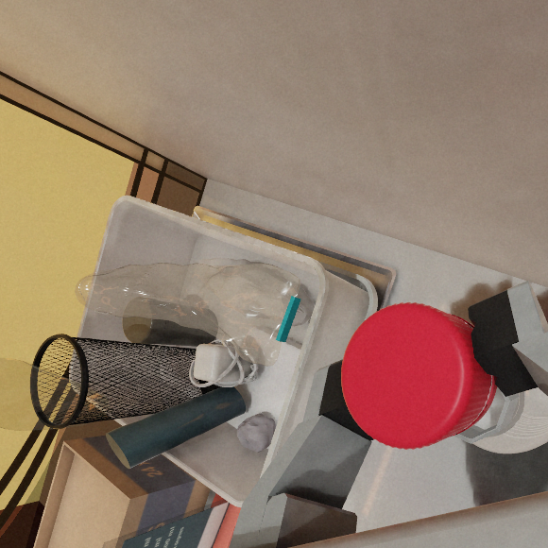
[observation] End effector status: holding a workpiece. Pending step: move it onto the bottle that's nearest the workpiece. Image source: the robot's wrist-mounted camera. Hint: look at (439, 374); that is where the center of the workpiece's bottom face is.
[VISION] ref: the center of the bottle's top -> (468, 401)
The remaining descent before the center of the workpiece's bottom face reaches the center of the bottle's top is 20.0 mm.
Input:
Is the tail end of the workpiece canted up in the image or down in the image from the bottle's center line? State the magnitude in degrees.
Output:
0°
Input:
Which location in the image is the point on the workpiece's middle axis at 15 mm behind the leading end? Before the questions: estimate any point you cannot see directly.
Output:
(413, 375)
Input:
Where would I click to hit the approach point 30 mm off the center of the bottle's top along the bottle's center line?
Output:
(429, 412)
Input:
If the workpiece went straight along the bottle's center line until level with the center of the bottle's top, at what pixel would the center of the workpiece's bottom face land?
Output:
(463, 374)
